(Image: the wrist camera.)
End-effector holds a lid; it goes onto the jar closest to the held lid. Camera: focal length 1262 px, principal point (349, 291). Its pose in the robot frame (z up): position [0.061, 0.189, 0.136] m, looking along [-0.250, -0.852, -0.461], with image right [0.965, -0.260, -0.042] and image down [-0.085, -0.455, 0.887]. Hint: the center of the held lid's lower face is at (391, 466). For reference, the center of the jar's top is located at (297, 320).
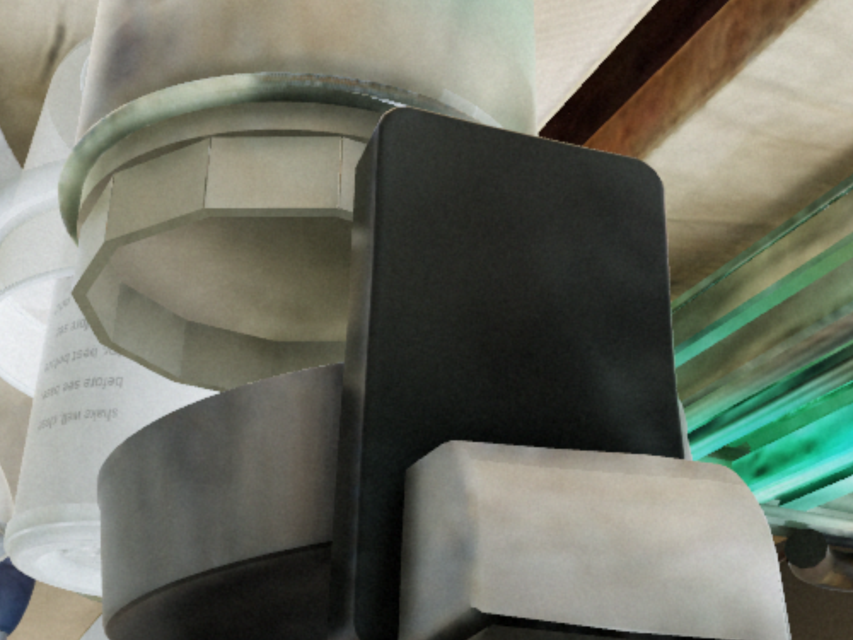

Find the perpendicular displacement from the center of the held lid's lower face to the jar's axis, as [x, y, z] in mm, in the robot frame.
[-11.3, -5.4, 0.0]
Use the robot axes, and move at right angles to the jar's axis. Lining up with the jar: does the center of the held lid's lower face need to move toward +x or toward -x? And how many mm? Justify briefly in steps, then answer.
Move to the right ≈ -9.3 mm, along [0.96, -0.28, 0.00]
Move away from the viewer ≈ 8.4 mm, along [-0.28, -0.96, 0.00]
x: -9.3 × 0.96 + 8.4 × -0.28 = -11.3 mm
=> 11.3 mm -x
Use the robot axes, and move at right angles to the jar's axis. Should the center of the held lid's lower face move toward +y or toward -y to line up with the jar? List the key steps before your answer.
Move to the right ≈ -9.3 mm, along [0.96, -0.28, 0.00]
Move away from the viewer ≈ 8.4 mm, along [-0.28, -0.96, 0.00]
y: -9.3 × -0.28 + 8.4 × -0.96 = -5.5 mm
=> -y
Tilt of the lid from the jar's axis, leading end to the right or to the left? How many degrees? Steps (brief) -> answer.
Leading end at (391, 466)
10 mm back along its center line: (406, 581)
If it were straight, that would be at (388, 581)
The difference has a component of 18.4 px to the right
At about 12.07 px/mm, that's 18.4 / 12.07 = 1.5 mm
Its rear end leans asin(1.5 / 10) = 9° that way, so its leading end points to the left
=> 9° left
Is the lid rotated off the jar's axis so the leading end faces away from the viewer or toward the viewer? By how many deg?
1° toward
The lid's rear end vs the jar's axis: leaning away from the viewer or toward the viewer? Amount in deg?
1° away
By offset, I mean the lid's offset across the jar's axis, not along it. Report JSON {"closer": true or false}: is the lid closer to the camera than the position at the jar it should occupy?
{"closer": true}
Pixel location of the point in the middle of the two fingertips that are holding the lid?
(381, 294)
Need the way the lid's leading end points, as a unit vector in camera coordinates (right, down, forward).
[-0.11, -0.89, 0.43]
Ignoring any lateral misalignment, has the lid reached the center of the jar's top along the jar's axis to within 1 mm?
no
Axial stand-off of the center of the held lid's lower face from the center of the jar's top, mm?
17.6 mm
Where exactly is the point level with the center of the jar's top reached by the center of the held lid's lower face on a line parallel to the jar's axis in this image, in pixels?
(396, 285)
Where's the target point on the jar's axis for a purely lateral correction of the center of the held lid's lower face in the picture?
(286, 492)
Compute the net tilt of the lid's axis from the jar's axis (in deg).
9
